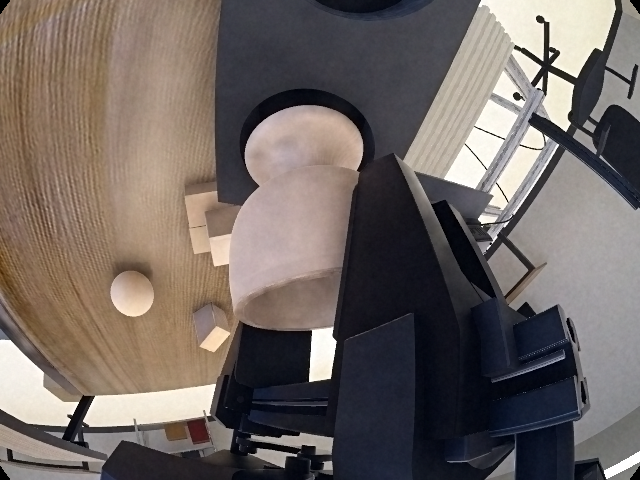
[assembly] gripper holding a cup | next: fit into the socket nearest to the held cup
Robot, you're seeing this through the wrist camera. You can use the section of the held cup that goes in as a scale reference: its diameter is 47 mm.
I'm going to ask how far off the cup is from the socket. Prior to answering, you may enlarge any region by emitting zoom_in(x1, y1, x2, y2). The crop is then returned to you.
zoom_in(50, 0, 440, 390)
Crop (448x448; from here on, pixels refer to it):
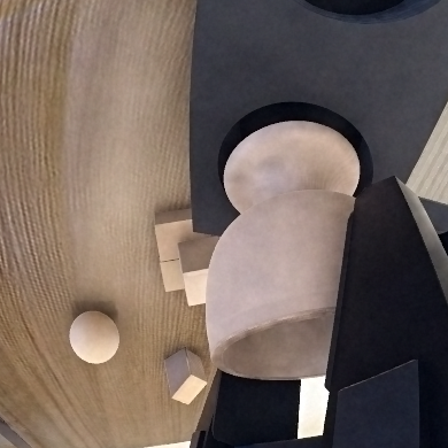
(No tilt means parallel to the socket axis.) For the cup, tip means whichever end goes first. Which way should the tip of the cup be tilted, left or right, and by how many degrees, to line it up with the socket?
Right, 11.2 degrees
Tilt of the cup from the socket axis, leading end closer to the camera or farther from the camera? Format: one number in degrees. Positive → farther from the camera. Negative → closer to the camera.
-5.3
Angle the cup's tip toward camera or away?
away
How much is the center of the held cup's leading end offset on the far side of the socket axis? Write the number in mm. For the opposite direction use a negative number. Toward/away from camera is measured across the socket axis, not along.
-2
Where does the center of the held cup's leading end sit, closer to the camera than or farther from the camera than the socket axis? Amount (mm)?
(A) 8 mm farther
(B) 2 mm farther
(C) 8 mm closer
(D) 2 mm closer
D
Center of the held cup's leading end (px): (292, 176)
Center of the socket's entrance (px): (294, 175)
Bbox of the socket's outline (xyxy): [217, 101, 372, 231]
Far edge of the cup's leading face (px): (284, 221)
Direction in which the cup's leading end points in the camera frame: [-0.14, -0.85, 0.51]
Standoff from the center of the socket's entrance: 5 mm
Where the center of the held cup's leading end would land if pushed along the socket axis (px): (293, 169)
